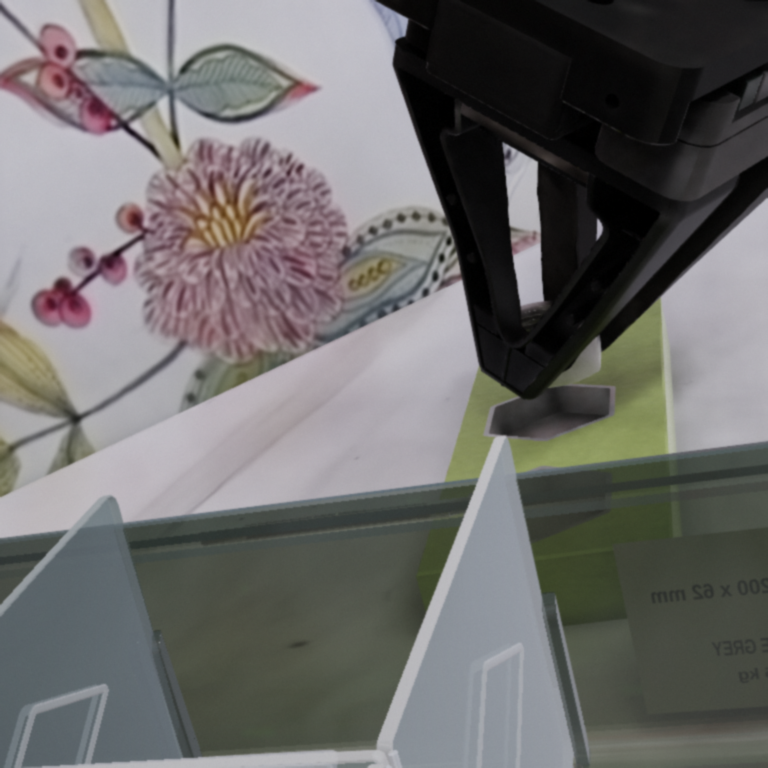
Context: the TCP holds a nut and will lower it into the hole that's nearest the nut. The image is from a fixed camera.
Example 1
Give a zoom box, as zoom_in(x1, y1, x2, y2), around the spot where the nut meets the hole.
zoom_in(440, 290, 700, 550)
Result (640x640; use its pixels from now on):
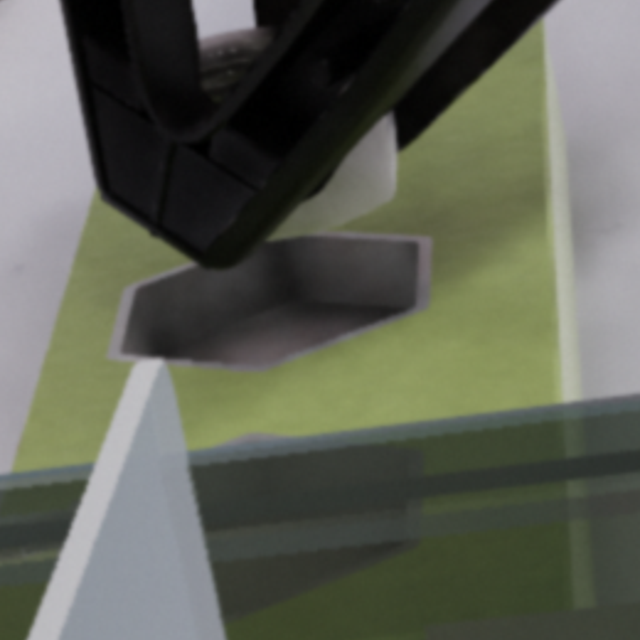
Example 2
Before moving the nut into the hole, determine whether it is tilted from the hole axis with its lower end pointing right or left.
left
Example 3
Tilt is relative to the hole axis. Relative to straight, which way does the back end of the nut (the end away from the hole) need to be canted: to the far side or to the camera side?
Far side
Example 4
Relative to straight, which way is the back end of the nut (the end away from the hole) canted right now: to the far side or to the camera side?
Camera side
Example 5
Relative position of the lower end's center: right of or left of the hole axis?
right
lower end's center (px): (270, 190)
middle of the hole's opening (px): (271, 297)
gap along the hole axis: 11 mm
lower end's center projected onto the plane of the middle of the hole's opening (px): (294, 301)
